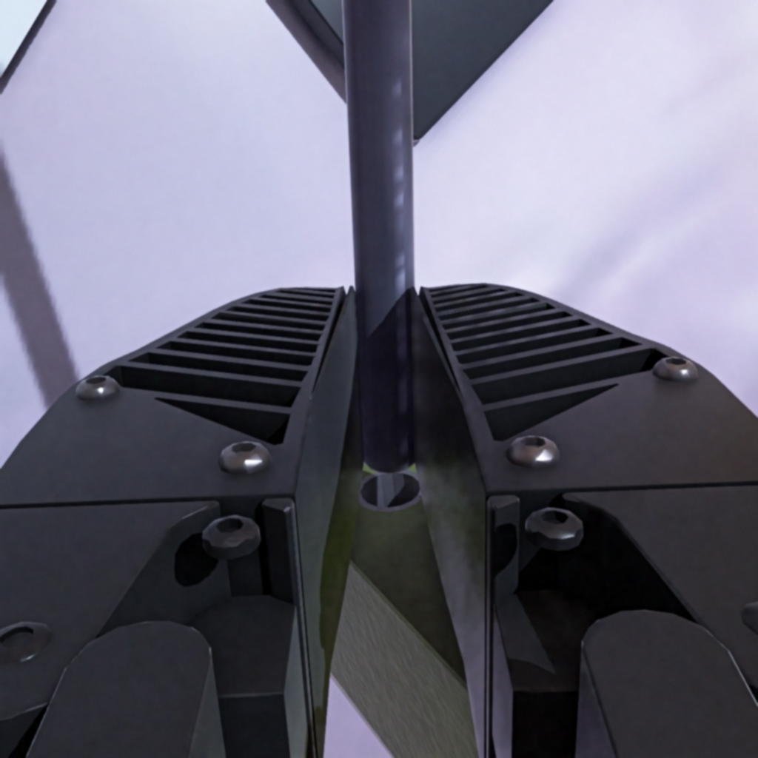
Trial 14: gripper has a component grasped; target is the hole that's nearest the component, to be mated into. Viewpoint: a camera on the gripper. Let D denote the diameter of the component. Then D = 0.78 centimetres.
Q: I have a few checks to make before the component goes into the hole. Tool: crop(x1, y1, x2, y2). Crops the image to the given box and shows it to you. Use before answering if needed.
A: crop(200, 250, 590, 640)
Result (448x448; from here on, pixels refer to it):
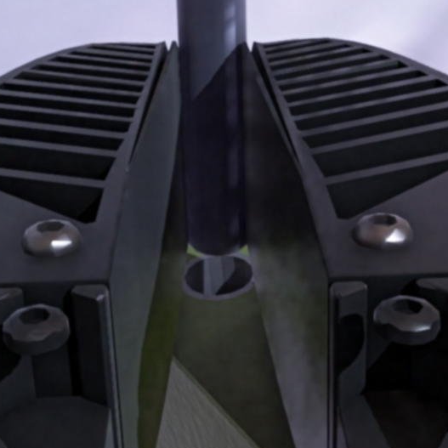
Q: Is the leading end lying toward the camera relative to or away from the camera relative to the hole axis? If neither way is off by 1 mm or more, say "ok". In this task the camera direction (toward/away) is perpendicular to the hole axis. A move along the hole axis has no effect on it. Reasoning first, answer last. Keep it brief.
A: Leading end at (218, 243), hole at (219, 274)
Gap along the axis ≈ 7.8 mm
Pushed straight in, it lands at (224, 294)
Its miss has a component of 19.7 px toward the camera
Scale that way ≈ 4.39 px/mm
Offset = 19.7 / 4.39 = 4.5 mm
Answer: toward
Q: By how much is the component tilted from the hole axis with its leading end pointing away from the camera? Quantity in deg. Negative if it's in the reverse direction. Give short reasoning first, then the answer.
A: Leading end at (218, 243)
20 mm back along its center line: (214, 96)
If it were straight, that would be at (200, 100)
The difference has a component of 3.4 px away from the camera
At about 3.51 px/mm, that's 3.4 / 3.51 = 1.0 mm
Its rear end leans asin(1.0 / 20) = 3° that way, so its leading end points toward the camera
Answer: -3
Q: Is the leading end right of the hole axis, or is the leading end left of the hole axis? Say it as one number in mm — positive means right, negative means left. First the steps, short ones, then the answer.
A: Leading end at (218, 243), hole at (219, 274)
Gap along the axis ≈ 7.8 mm
Pushed straight in, it lands at (224, 294)
Its miss has a component of 3.0 px right
Scale that way ≈ 7.56 px/mm
Offset = 3.0 / 7.56 = 0.4 mm
Answer: 0.4
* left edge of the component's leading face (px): (186, 245)
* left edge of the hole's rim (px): (184, 279)
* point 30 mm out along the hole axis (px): (193, 69)
